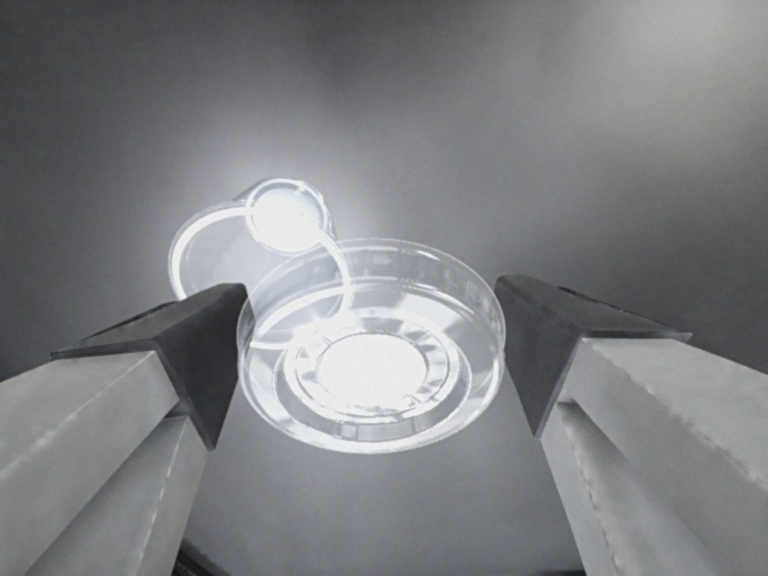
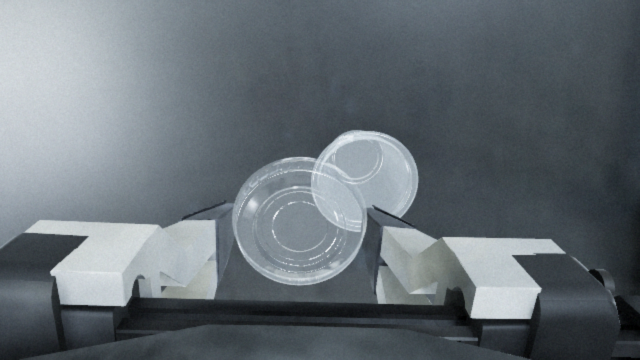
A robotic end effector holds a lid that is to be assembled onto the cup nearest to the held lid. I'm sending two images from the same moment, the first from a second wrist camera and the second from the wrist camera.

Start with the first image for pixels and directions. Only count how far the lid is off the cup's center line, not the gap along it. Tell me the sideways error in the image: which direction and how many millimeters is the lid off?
Right, 24 mm
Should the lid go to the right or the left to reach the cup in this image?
The left
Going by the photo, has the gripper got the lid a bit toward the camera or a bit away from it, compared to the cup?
A bit toward the camera, 11 mm.
